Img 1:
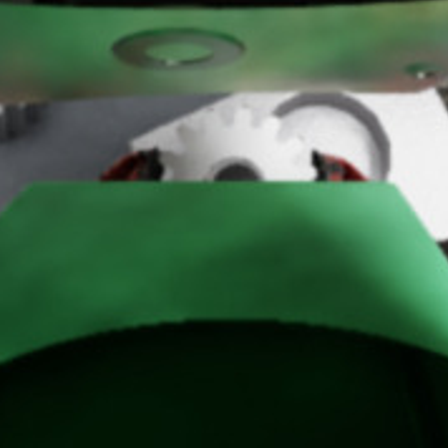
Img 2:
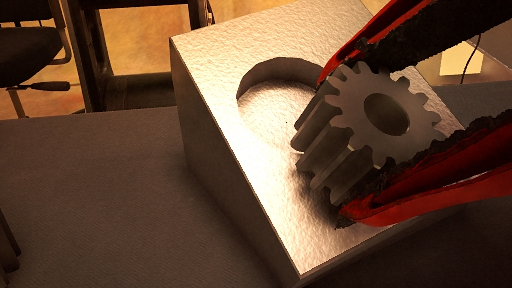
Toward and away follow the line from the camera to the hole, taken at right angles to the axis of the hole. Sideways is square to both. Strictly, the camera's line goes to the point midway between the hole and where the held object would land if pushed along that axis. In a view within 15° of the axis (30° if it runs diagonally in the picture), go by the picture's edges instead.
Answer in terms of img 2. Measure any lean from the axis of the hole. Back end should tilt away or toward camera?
toward
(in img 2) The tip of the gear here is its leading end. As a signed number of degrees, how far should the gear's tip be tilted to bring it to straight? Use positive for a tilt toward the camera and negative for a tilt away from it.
-9°
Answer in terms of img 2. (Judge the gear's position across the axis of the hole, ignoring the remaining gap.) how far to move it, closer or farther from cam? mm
farther, 17.8 mm
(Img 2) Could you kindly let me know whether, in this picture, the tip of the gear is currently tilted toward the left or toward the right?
The tip is tilted toward the left.
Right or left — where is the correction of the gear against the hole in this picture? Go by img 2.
Left
